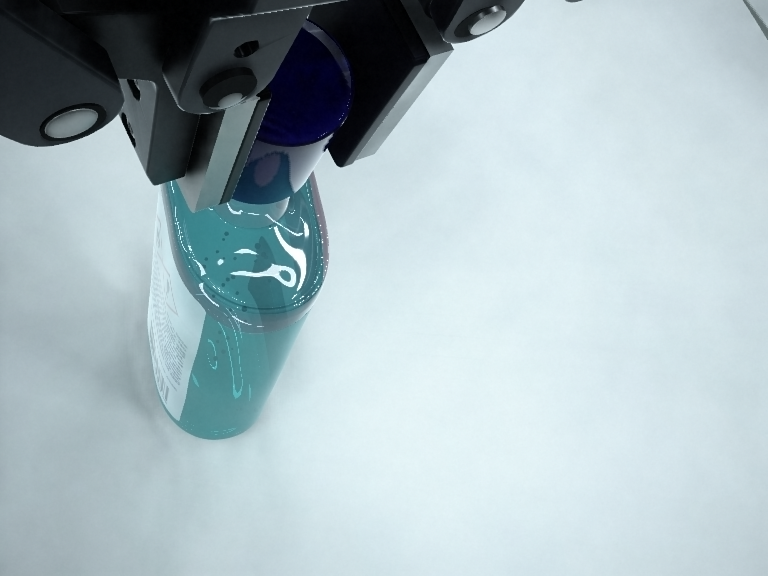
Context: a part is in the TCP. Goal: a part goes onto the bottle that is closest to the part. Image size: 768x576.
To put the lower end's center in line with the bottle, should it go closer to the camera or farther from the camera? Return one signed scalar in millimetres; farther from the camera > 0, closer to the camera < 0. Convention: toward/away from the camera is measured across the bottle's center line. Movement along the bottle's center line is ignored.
-2.0
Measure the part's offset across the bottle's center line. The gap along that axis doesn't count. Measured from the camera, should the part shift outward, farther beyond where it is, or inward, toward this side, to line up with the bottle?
Inward
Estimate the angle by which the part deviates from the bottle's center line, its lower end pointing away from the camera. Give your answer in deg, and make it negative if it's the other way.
11
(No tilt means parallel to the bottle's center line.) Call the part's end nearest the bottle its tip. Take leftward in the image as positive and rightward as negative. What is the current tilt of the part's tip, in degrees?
4°
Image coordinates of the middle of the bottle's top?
x=249, y=195
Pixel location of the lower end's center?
x=254, y=147
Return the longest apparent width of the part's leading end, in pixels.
125
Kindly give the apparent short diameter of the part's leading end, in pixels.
109
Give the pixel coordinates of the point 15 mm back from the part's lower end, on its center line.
x=269, y=110
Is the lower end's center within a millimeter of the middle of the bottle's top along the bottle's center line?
no
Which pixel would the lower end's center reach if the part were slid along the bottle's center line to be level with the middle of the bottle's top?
x=245, y=185
